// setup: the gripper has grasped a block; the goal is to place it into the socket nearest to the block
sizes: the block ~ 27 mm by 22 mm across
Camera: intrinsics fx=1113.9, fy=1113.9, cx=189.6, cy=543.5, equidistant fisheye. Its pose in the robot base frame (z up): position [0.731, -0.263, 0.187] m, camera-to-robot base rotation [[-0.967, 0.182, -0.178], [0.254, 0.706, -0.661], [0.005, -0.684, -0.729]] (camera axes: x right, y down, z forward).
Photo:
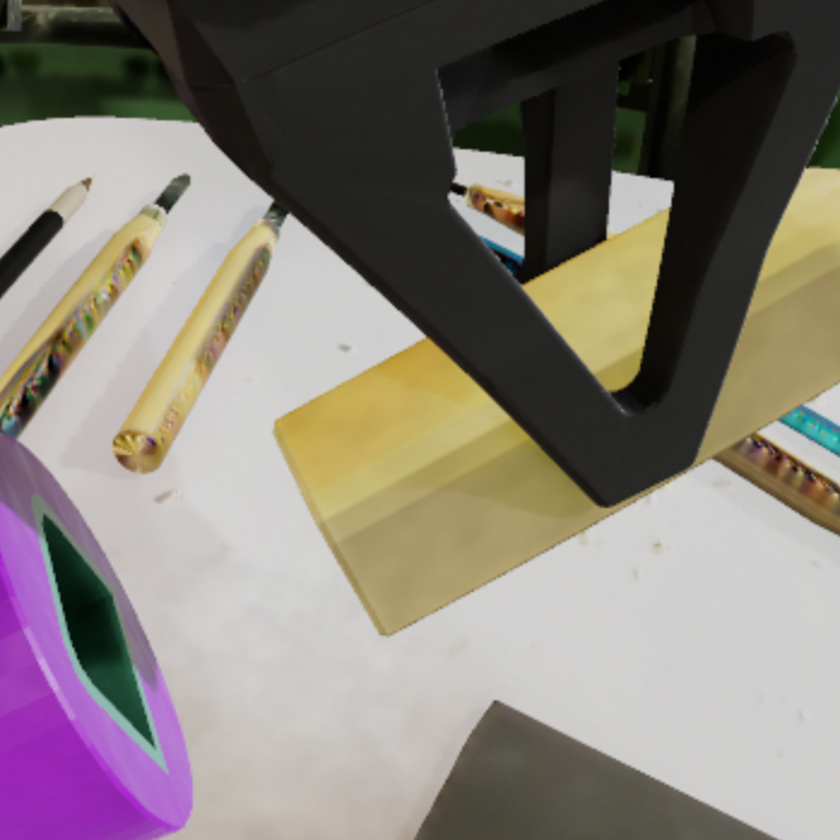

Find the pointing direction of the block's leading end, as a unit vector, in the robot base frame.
[0.90, 0.01, -0.44]
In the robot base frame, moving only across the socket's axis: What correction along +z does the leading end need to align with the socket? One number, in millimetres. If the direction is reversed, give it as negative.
3.7
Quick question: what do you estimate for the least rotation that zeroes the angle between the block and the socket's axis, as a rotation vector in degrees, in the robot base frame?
[0, -3, -1]
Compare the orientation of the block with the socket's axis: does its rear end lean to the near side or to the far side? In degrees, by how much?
1.7 degrees to the near side
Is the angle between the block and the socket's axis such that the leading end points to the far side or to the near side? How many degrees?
1.7 degrees to the far side
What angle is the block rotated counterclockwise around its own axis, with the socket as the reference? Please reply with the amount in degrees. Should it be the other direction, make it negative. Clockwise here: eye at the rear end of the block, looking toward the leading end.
-13.0
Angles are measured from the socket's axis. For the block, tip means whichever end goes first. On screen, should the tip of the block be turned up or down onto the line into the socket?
up
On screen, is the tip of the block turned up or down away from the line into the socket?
down
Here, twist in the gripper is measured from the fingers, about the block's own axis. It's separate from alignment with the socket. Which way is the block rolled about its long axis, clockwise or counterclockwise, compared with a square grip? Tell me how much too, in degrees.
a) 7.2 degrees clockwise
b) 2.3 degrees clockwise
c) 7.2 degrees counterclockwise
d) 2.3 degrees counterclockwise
b
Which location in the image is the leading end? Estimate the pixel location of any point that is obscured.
(320, 522)
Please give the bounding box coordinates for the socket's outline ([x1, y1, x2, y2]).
[36, 501, 156, 750]
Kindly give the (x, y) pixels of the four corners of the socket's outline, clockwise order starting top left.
(36, 501), (111, 593), (156, 750), (76, 667)
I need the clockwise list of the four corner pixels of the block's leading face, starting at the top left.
(261, 412), (326, 524), (382, 640), (313, 521)
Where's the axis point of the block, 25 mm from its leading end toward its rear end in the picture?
(487, 431)
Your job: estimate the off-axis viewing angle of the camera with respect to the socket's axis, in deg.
76.7
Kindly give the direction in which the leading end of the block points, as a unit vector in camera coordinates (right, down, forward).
[-0.87, 0.47, 0.15]
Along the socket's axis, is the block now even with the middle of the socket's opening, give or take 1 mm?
no
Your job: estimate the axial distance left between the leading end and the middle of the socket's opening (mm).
31.9
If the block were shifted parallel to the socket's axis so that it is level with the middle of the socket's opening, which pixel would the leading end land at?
(105, 627)
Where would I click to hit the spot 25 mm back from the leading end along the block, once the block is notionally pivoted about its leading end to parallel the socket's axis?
(490, 439)
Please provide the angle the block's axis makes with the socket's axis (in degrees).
2.9
